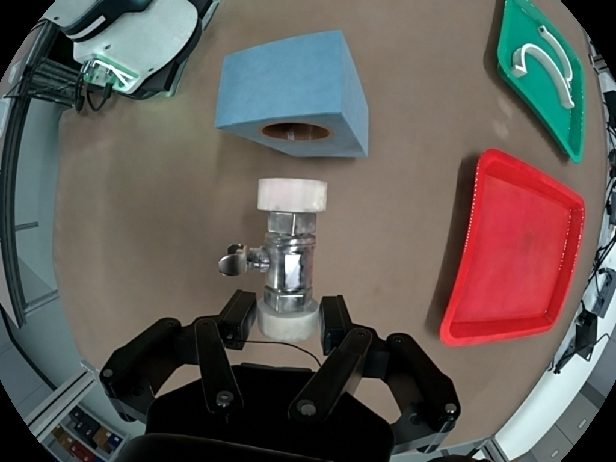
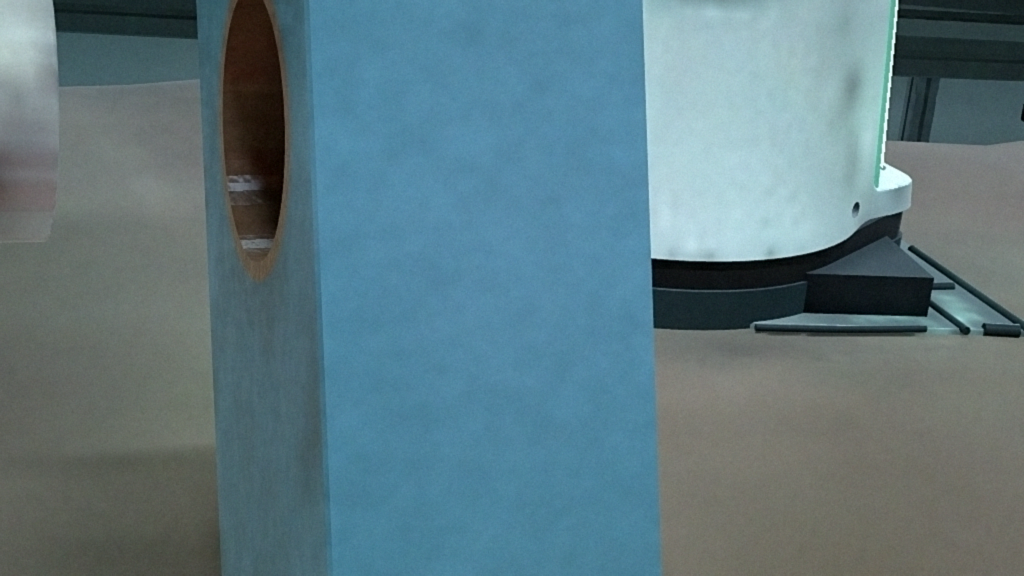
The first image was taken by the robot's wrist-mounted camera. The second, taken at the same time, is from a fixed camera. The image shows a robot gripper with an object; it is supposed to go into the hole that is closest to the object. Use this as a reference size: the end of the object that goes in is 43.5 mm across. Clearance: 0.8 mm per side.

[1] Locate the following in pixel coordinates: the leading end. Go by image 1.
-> (293, 181)
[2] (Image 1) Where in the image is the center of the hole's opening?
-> (295, 132)
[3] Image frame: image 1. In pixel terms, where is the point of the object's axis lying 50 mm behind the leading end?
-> (289, 257)
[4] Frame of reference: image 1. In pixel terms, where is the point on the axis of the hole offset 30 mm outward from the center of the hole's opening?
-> (293, 176)
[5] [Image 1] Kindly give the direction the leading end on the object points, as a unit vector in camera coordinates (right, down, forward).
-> [0.05, -0.99, -0.14]
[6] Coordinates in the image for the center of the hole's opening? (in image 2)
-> (251, 126)
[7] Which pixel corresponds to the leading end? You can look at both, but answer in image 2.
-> (43, 103)
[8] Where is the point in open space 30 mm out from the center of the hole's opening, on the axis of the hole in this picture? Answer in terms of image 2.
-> (65, 128)
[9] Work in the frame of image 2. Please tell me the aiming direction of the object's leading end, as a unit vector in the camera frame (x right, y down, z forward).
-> [0.93, -0.03, 0.37]
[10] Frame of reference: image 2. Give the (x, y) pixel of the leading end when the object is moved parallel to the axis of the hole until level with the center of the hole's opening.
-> (252, 101)
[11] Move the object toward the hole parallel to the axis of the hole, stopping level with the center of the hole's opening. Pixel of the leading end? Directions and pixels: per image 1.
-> (295, 130)
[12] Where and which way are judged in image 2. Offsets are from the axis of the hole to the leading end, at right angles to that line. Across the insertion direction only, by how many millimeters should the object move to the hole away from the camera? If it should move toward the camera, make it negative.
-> +1 mm
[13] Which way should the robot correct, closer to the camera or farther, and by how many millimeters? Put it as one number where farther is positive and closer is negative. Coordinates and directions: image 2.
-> +1 mm
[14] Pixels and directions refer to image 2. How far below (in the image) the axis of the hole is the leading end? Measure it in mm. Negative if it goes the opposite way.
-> -4
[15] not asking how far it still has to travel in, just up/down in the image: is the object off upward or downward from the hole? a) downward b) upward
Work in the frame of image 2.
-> b
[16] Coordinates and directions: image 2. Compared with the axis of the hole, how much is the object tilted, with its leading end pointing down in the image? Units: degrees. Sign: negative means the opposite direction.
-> 1
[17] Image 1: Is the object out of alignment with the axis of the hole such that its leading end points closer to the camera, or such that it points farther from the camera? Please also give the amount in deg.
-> Farther, 1°
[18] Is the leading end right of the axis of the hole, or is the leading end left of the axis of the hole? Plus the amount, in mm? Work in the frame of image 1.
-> 0 mm
